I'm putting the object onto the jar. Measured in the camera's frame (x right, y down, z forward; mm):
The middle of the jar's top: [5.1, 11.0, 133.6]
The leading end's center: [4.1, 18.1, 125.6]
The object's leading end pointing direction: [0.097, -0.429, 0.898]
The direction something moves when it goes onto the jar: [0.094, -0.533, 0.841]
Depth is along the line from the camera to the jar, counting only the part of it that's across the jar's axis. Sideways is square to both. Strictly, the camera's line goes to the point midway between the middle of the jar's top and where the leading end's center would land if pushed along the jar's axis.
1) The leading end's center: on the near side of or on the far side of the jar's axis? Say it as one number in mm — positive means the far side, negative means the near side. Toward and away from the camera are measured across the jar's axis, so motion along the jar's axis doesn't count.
2

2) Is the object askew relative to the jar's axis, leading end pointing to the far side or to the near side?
Far side

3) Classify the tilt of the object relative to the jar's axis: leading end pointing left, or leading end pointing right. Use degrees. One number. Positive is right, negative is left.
1
